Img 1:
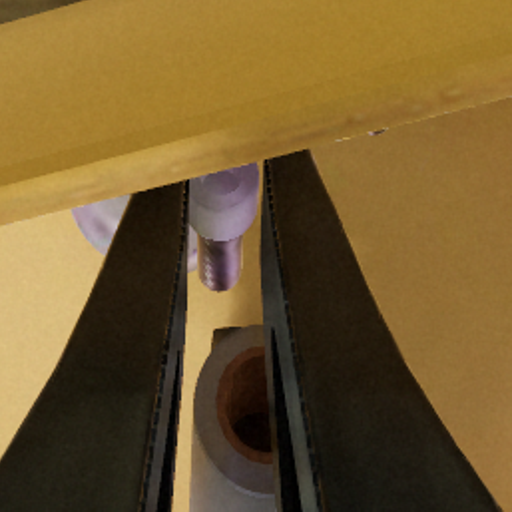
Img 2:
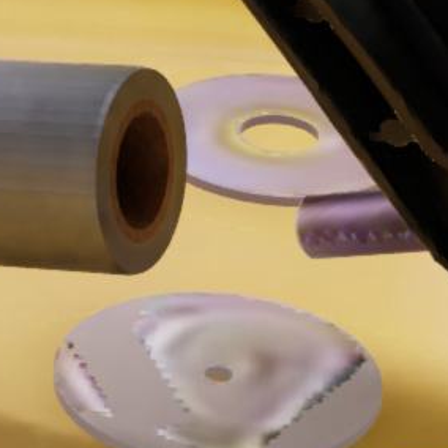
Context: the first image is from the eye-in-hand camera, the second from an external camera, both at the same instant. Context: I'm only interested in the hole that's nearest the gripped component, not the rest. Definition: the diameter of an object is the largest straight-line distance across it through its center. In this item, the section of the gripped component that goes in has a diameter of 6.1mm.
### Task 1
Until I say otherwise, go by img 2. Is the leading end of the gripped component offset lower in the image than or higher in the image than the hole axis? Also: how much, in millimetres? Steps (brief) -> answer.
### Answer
Leading end at (306, 227), hole at (142, 170)
Gap along the axis ≈ 12.3 mm
Pushed straight in, it lands at (188, 219)
Its miss has a component of 45.3 px toward the bottom of the picture
Scale that way ≈ 10.61 px/mm
Offset = 45.3 / 10.61 = 4.3 mm
So: 4.3 mm lower
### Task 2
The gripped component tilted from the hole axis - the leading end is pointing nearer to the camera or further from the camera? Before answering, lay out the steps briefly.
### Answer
If it were straight, the gripped component would be seen about 67° from end-on
It's seen about 64° from end-on
Its tail end leans 67 - 64 = 3° nearer to the camera, so its leading end points further from the camera
So: further
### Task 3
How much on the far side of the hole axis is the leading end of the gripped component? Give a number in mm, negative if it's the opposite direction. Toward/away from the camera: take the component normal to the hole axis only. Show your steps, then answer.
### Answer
Img 2: leading end at (306, 227), hole at (142, 170)
Img 1: leading end at (219, 269), hole at (266, 401)
Let g be the gap along the axis, d the offset away from img 2's camera, and s the offset downward in img 2
s ≈ 4.3 mm
In img 2 it looks 15.7 mm out along the axis: 0.9 g + 0.44 d = 15.7
In img 1 it looks -8.1 mm across the axis (right is positive): -0.92 d + 0.39 s = -8.1
Solving: g = 12.2 mm, d = 10.6 mm
So: 10.6
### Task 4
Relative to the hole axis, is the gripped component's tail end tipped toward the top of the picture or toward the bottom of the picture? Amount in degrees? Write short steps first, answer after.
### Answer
Leading end at (306, 227)
10 mm back along its center line: (403, 220)
If it were straight, that would be at (405, 233)
The difference has a component of 13.4 px toward the top of the picture
At about 10.7 px/mm, that's 13.4 / 10.7 = 1.3 mm
Its tail end leans asin(1.3 / 10) = 7° that way, so its leading end points toward the bottom of the picture
So: 7° up
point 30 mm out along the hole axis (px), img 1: (280, 249)
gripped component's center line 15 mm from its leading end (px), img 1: (220, 207)
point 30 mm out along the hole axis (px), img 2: (444, 189)
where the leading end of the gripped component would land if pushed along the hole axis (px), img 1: (216, 326)
